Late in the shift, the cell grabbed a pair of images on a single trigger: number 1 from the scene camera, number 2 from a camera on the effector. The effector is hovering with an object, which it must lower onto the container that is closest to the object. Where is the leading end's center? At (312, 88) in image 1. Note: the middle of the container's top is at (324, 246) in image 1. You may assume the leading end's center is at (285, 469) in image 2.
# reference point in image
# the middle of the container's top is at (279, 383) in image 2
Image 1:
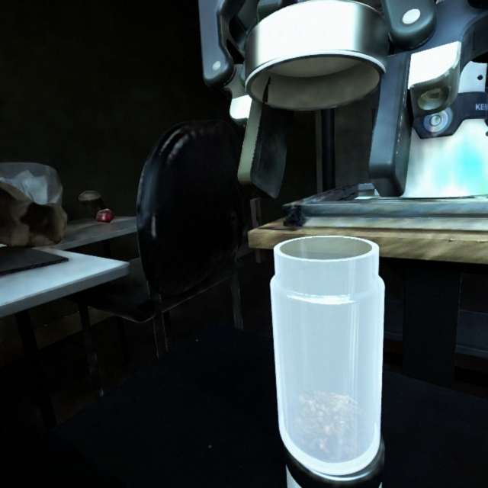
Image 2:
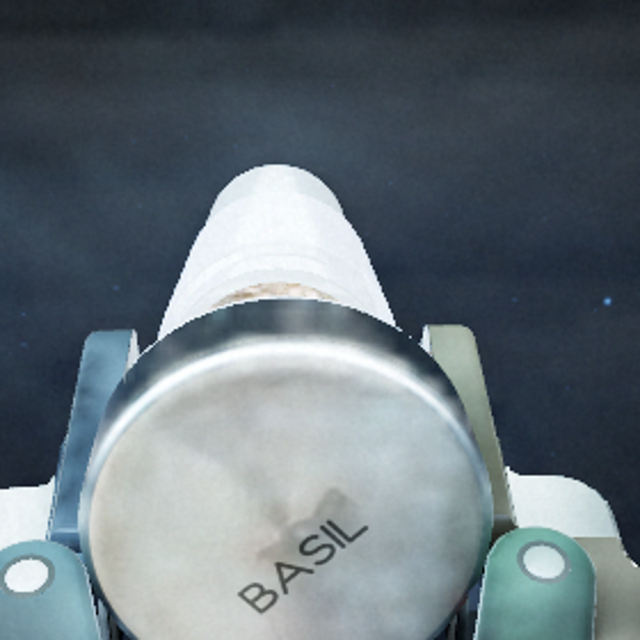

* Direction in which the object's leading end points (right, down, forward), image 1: [0.00, 1.00, 0.09]
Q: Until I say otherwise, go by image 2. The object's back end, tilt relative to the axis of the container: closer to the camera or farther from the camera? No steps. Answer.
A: Farther
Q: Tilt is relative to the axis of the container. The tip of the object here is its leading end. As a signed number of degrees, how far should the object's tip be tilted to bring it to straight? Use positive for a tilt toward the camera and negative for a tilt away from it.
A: -9°
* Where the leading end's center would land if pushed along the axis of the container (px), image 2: (281, 346)
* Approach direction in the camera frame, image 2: [-0.05, -0.23, 0.97]
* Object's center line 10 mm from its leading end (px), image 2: (287, 516)
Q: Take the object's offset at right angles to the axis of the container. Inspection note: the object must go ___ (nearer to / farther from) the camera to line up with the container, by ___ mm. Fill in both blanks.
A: Farther from, 6.4 mm
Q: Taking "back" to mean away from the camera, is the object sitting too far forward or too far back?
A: too far forward
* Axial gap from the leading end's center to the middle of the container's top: 54.5 mm
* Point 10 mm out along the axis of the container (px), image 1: (323, 220)
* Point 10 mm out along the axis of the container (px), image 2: (279, 402)
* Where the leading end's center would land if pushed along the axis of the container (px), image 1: (316, 250)
